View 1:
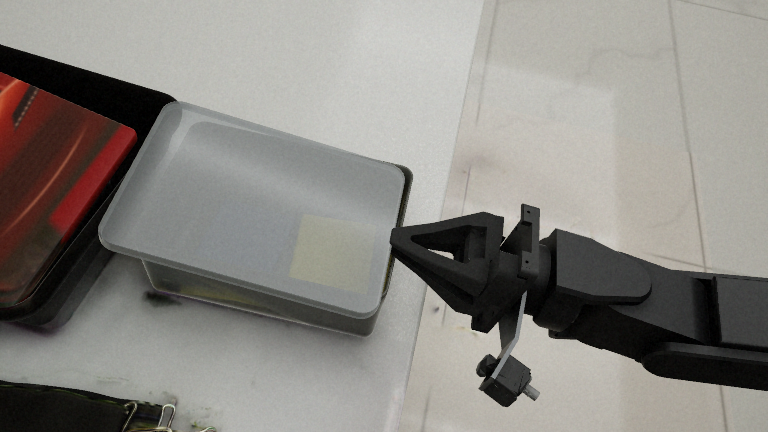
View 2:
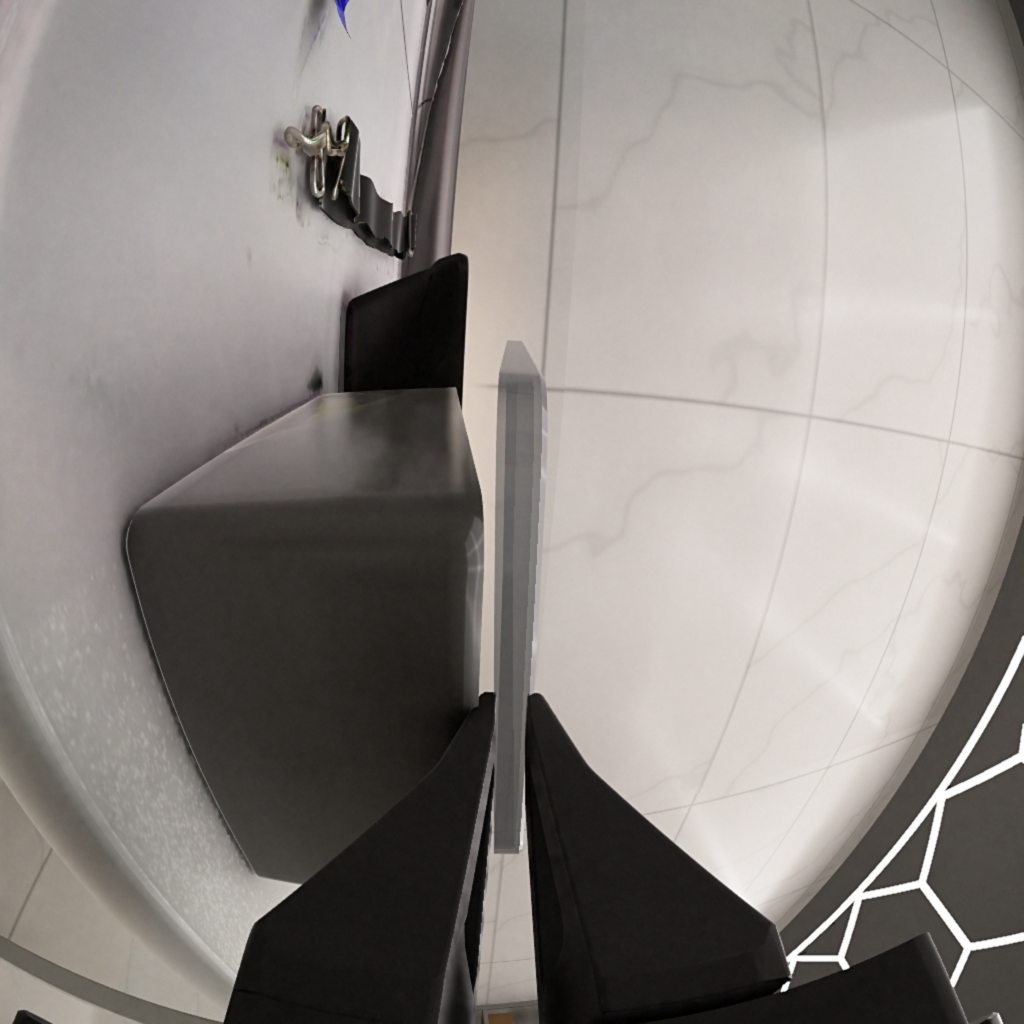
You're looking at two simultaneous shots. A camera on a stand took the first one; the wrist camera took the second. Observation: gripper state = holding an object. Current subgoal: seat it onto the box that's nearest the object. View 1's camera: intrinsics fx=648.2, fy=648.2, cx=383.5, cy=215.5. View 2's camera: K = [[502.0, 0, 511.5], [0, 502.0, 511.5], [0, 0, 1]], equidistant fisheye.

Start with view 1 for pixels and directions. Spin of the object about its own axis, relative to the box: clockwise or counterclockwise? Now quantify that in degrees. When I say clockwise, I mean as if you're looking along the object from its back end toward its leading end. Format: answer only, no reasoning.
1° counterclockwise

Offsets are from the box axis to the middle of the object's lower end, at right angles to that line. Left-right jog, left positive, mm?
-13 mm

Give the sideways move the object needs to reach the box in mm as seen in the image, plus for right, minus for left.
+13 mm

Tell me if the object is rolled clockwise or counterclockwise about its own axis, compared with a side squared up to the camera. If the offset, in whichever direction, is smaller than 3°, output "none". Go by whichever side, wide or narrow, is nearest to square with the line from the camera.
Clockwise

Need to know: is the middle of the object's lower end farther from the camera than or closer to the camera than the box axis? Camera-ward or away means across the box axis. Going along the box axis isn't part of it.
Closer

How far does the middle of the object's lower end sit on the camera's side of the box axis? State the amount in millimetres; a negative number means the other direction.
18

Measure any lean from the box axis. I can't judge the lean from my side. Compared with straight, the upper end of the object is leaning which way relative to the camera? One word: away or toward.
toward

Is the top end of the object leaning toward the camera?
Yes

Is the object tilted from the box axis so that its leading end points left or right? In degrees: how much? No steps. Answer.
7° left

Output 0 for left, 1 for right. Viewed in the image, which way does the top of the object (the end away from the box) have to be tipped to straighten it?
0

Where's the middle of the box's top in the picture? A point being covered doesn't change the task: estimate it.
(282, 202)

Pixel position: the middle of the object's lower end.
(264, 206)

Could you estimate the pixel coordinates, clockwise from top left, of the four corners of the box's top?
(194, 118), (416, 168), (386, 302), (125, 241)

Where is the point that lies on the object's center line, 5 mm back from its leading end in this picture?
(265, 202)

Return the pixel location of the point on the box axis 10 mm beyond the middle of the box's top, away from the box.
(282, 194)

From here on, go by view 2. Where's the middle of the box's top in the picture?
(456, 589)

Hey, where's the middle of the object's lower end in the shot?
(501, 533)

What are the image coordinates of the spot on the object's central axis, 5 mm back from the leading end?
(514, 533)

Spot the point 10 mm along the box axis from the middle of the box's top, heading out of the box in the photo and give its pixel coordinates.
(482, 589)

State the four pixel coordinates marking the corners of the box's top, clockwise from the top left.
(455, 384), (487, 511), (472, 912), (449, 609)

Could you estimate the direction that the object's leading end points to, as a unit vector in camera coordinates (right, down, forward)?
[-1.00, -0.02, -0.01]

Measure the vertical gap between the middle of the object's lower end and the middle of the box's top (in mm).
17

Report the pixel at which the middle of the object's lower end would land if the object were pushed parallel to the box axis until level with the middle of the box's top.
(457, 533)

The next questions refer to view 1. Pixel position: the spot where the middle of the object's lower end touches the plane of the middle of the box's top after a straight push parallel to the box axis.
(265, 220)
